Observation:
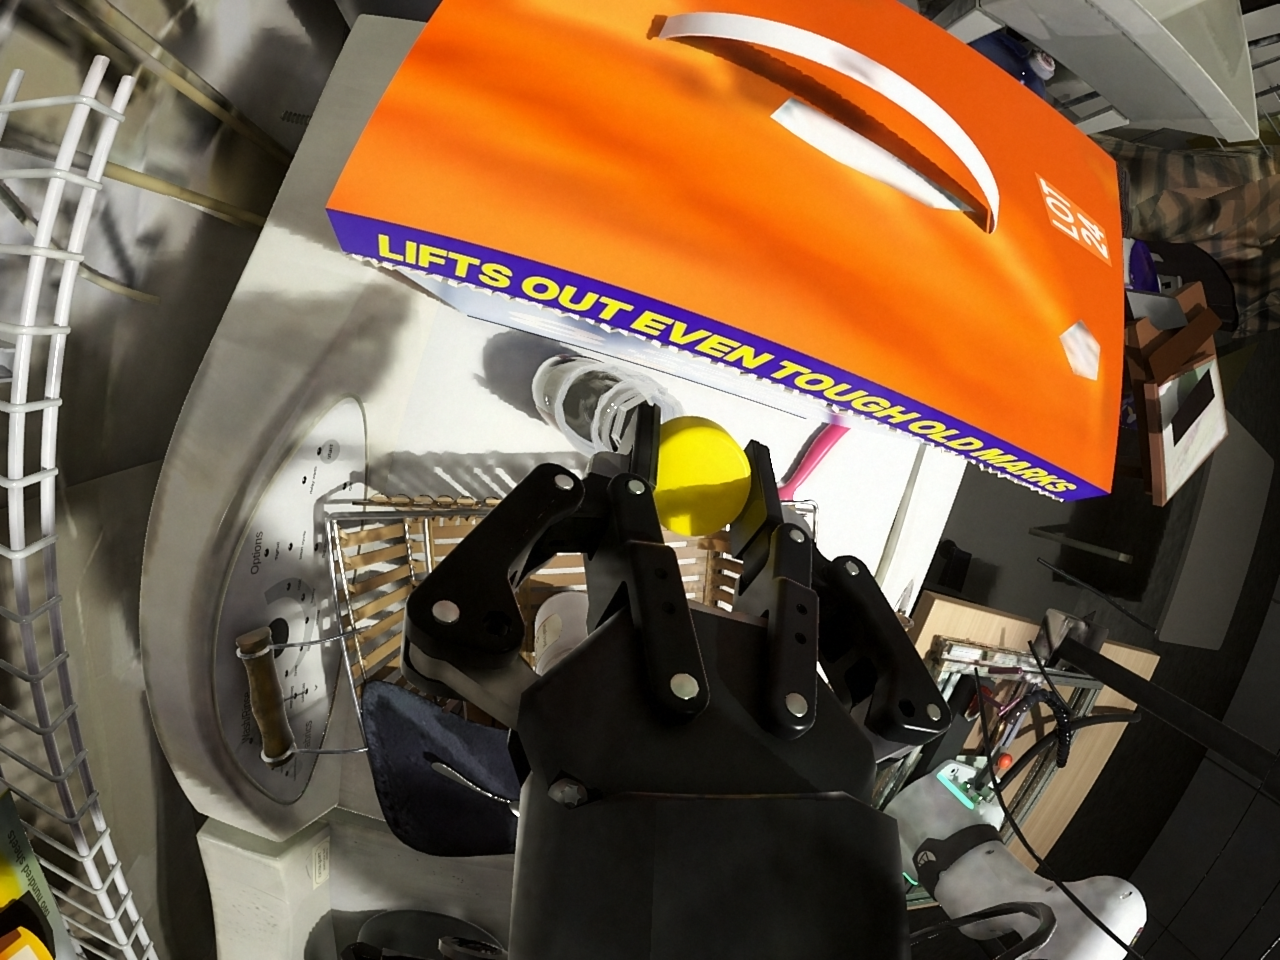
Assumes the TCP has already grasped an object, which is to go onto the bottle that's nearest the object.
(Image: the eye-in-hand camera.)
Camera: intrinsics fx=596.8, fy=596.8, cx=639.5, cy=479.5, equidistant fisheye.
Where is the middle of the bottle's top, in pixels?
(655, 433)
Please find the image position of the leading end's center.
(689, 469)
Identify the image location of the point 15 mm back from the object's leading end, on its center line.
(698, 483)
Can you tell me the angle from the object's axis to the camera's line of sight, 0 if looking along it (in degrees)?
20 degrees
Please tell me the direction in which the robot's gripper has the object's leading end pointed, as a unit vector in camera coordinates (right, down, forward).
[-0.11, -0.30, 0.95]
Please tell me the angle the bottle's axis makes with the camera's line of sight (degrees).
13 degrees
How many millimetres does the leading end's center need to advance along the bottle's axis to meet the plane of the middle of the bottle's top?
Hard to tell from nearly end-on: about 12 to 35 mm. A look from the side would help.
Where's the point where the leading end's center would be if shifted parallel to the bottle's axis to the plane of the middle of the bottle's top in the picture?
(668, 455)
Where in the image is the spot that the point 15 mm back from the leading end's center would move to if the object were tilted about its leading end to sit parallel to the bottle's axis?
(701, 477)
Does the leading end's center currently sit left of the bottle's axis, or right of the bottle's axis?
right
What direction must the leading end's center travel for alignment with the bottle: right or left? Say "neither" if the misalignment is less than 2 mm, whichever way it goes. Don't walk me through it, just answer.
left
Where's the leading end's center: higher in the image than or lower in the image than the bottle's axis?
lower
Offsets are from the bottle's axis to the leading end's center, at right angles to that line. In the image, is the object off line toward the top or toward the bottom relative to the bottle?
Toward the bottom
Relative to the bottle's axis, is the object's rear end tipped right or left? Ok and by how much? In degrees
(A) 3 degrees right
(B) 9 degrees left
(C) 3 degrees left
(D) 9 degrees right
C
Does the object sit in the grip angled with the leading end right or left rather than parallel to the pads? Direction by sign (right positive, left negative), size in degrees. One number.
1
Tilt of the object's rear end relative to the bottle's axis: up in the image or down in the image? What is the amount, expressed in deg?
down, 7 degrees
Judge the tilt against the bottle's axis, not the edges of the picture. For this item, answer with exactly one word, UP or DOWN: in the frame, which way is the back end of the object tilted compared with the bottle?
DOWN
